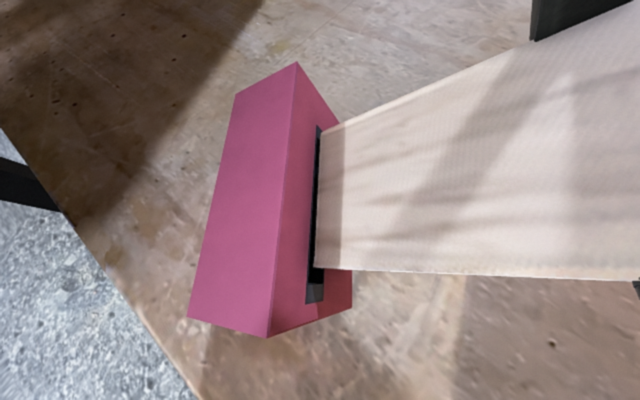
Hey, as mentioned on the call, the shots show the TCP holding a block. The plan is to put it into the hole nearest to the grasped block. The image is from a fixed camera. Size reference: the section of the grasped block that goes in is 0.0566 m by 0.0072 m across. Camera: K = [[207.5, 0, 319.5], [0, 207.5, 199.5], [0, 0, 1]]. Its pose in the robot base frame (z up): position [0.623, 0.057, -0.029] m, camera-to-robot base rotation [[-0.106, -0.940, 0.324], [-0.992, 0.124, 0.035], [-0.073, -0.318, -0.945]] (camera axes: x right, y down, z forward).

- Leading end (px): (322, 195)
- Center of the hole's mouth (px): (319, 206)
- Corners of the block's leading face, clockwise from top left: (320, 132), (329, 141), (324, 268), (312, 267)
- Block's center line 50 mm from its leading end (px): (475, 162)
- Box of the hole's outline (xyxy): [307, 136, 328, 285]
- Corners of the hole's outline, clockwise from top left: (316, 136), (328, 148), (322, 284), (307, 285)
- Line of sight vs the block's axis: 56°
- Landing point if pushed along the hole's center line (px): (317, 196)
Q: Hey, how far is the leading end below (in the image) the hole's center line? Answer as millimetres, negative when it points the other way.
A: -4.2
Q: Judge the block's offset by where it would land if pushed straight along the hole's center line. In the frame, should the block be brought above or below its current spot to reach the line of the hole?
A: Below
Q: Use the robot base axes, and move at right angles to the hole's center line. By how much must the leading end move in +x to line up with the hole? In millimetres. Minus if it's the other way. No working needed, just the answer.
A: -3.7
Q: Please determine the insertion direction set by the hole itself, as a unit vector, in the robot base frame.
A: [0.14, 0.89, -0.43]
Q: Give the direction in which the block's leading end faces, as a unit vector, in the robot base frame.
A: [0.12, 0.84, -0.53]
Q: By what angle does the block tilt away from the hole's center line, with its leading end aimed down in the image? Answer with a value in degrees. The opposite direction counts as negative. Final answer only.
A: +3
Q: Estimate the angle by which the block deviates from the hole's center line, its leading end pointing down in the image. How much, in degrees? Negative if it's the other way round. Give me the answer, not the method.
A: +3
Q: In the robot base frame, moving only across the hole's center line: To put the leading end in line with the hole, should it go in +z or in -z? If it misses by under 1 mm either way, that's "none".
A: -z
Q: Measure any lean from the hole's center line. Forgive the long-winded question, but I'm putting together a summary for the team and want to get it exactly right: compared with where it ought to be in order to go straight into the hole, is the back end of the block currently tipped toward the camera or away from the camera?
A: Toward
